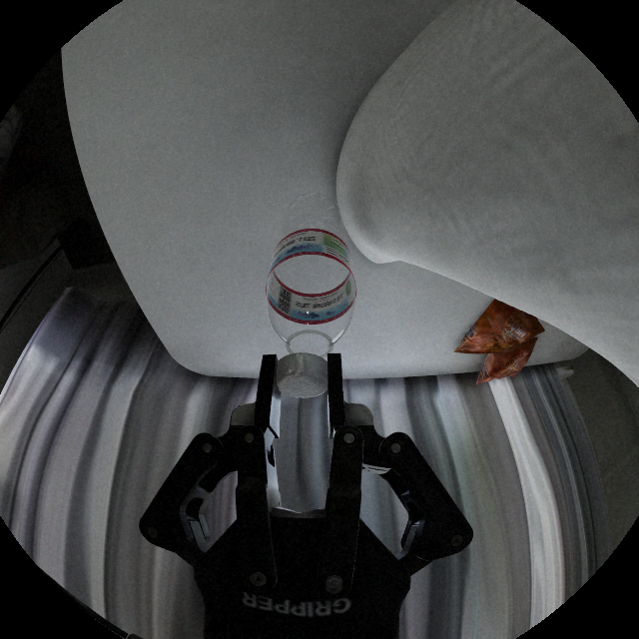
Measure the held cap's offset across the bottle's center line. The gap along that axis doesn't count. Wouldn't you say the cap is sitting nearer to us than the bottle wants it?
Yes

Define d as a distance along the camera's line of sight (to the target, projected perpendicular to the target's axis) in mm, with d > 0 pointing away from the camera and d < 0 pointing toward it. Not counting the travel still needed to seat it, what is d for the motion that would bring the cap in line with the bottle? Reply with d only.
3

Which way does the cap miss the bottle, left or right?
left

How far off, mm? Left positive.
3 mm
